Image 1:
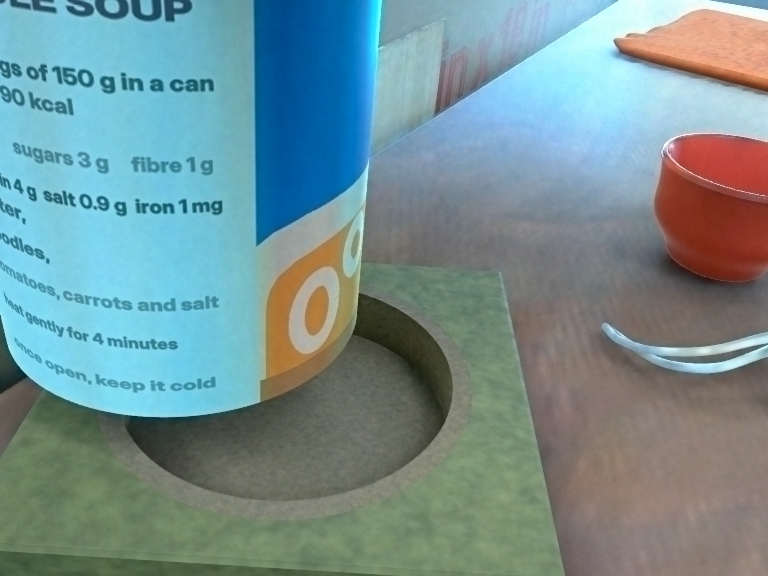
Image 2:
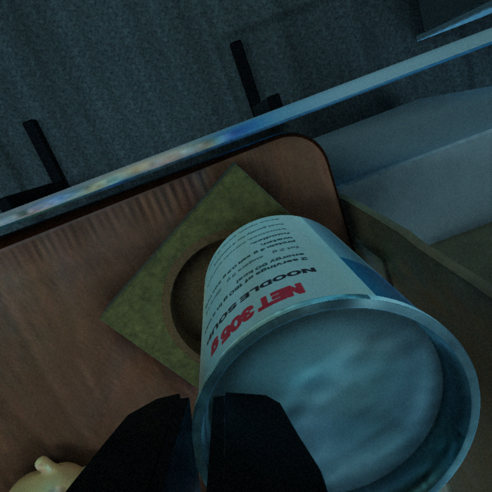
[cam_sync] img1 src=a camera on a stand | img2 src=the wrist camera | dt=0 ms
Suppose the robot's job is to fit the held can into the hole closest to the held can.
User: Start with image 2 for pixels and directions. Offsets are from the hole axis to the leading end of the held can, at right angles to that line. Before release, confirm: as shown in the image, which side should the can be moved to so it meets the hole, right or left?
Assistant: Left

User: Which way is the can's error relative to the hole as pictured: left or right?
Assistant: Right

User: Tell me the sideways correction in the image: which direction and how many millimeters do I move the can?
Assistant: Left, 17.8 mm

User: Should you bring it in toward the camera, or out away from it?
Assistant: Out away from it

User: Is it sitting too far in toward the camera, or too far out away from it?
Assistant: Too far in toward the camera

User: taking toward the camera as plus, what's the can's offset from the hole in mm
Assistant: +7.4 mm
